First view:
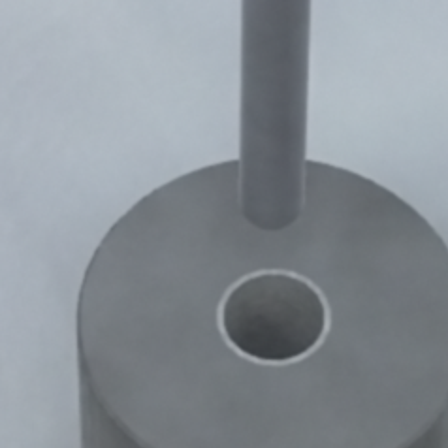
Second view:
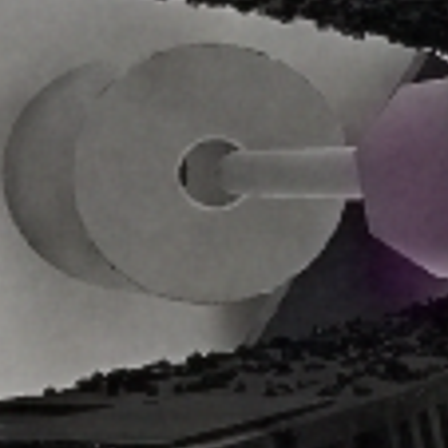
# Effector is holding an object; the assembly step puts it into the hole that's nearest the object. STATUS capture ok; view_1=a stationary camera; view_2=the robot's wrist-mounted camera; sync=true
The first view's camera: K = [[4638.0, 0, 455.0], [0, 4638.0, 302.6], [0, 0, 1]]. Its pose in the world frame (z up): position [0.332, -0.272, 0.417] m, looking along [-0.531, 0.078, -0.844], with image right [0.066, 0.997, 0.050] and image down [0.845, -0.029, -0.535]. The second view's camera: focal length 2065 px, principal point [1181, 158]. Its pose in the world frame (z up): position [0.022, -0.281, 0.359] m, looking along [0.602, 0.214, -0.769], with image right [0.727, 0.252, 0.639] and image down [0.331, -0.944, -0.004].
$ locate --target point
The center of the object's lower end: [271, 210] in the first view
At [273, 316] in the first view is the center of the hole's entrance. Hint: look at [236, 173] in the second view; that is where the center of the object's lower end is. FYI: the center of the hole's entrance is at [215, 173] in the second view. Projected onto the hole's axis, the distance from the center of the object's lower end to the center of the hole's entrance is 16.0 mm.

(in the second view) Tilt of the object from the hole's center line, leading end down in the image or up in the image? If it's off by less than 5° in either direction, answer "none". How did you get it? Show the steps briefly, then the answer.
Leading end at [236, 173]
50 mm back along its center line: [355, 173]
If it were straight, that would be at [359, 173]
The difference has a component of 0.2 px up in the image
At about 8.57 px/mm, that's 0.2 / 8.57 = 0.0 mm
Its rear end leans asin(0.0 / 50) = 0° that way
Answer: none
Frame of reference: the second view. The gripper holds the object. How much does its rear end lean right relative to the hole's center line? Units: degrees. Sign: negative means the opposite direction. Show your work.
Leading end at [236, 173]
50 mm back along its center line: [355, 173]
If it were straight, that would be at [359, 173]
The difference has a component of 4.6 px left
At about 8.78 px/mm, that's 4.6 / 8.78 = 0.5 mm
Its rear end leans asin(0.5 / 50) = 1° that way, so its leading end points right
Answer: -1
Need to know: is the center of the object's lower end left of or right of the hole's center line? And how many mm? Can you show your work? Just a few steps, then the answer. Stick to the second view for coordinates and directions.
Leading end at [236, 173], hole at [215, 173]
Gap along the axis ≈ 16.0 mm
Pushed straight in, it lands at [204, 173]
Its miss has a component of 11.8 px left
Scale that way ≈ 7.56 px/mm
Offset = 11.8 / 7.56 = 1.6 mm
Answer: Left, 1.6 mm
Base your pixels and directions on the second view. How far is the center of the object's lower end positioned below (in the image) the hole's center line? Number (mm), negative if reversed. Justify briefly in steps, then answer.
Leading end at [236, 173], hole at [215, 173]
Gap along the axis ≈ 16.0 mm
Pushed straight in, it lands at [204, 173]
Its miss has a component of 0.4 px up in the image
Scale that way ≈ 7.06 px/mm
Offset = 0.4 / 7.06 = 0.1 mm
Answer: -0.1
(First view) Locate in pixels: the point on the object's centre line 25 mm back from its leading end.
[275, 49]
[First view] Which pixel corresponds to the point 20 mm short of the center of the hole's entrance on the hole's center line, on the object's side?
[277, 199]
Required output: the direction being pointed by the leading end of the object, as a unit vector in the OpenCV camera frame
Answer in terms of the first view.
[-0.05, 0.54, 0.84]
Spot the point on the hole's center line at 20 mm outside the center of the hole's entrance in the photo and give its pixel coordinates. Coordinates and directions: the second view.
[257, 173]
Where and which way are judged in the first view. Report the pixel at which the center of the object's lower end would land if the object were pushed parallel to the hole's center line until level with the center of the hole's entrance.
[268, 303]
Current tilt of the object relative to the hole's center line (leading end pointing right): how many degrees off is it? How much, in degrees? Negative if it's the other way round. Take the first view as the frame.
0
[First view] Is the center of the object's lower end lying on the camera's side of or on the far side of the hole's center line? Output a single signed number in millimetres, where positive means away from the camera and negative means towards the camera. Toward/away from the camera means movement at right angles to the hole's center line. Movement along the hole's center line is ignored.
1.5
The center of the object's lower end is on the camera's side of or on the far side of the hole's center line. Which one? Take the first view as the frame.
Far side
